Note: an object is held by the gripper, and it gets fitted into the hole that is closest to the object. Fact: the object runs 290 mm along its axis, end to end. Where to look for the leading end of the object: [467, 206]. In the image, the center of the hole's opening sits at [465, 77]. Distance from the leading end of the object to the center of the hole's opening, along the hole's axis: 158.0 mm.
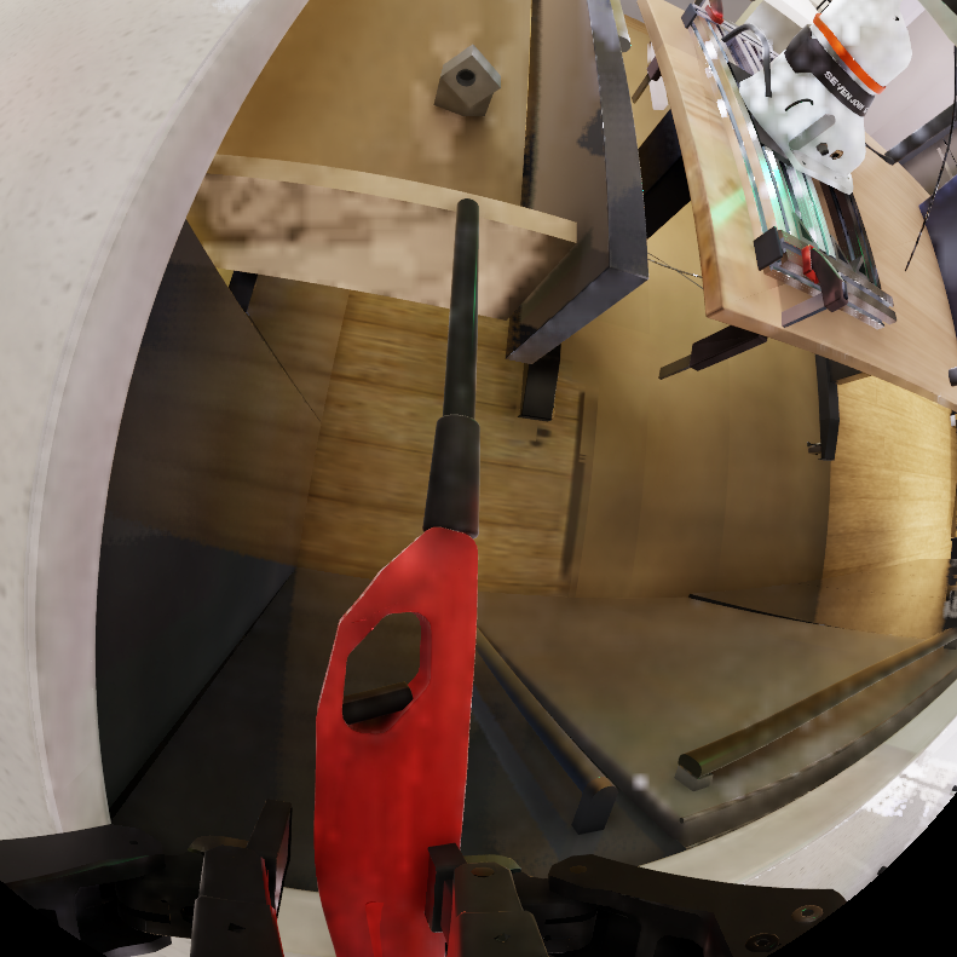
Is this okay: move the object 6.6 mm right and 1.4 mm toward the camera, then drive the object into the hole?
No. That move goes the wrong way. Shift the object 6.6 mm left and 1.4 mm toward the camera. Then guide it straight in.
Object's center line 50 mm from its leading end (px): [463, 290]
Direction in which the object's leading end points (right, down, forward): [0.08, -0.86, 0.51]
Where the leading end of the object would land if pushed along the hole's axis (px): [475, 80]
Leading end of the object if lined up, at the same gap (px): [453, 203]
